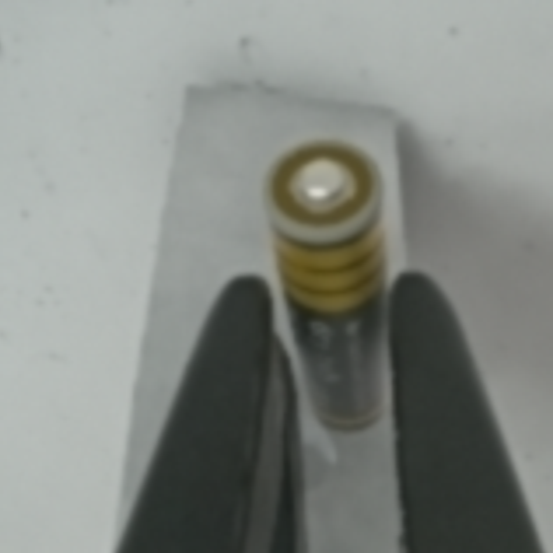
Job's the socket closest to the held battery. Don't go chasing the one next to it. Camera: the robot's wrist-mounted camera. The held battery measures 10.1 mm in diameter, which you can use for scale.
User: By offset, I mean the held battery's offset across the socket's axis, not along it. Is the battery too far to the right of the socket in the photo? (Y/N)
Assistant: Y
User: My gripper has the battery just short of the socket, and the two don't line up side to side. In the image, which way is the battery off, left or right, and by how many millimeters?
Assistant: Right, 6 mm
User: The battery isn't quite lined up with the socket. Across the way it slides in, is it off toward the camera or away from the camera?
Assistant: away
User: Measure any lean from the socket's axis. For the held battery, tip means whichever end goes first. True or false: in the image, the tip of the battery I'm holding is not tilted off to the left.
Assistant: True
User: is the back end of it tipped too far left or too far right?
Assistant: left
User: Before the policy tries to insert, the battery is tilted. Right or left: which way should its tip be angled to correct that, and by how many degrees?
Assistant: Left, 11 degrees
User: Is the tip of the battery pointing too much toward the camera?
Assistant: No
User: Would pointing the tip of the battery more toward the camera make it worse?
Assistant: No
